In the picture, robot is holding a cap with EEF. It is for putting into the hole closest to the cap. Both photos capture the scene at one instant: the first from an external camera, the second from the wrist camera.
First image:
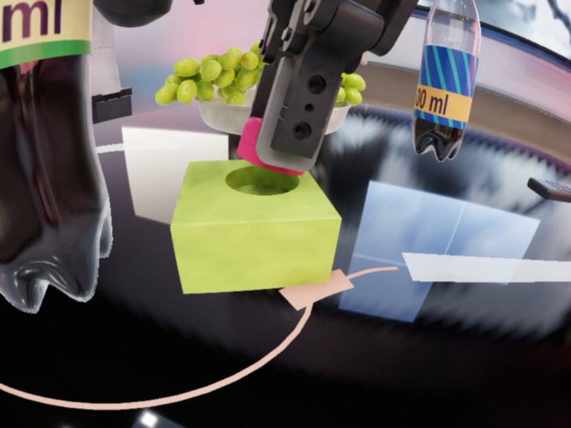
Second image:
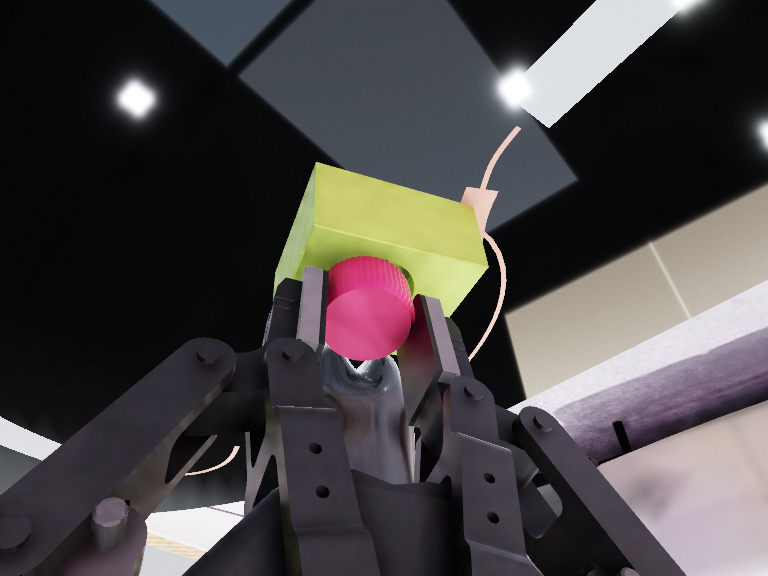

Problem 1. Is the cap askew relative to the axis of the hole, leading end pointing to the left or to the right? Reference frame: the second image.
Left

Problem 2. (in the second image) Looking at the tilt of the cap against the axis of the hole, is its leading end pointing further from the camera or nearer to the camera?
Further

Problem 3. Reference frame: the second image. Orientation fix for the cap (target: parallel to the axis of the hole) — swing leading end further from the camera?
No

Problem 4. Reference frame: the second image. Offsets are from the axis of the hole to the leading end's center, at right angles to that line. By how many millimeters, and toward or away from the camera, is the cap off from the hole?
5 mm toward the camera.

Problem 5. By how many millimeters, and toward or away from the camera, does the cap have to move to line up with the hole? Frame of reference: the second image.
5 mm away from the camera.
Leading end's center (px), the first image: (270,161)
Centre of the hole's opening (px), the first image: (262,178)
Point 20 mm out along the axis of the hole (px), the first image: (264,133)
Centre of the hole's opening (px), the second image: (367,290)
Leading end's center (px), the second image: (363,296)
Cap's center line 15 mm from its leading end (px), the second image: (366,323)
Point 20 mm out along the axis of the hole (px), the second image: (370,338)
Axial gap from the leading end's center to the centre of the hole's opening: 6 mm
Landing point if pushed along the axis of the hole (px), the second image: (362,281)
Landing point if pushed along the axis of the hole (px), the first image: (269,175)

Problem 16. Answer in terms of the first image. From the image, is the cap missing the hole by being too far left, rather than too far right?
No

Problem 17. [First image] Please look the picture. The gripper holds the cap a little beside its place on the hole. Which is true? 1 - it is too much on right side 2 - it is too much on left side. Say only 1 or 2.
1

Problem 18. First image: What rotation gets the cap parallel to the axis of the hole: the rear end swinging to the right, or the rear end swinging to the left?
Left

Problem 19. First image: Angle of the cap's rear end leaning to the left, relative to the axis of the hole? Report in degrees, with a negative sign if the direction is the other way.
-15
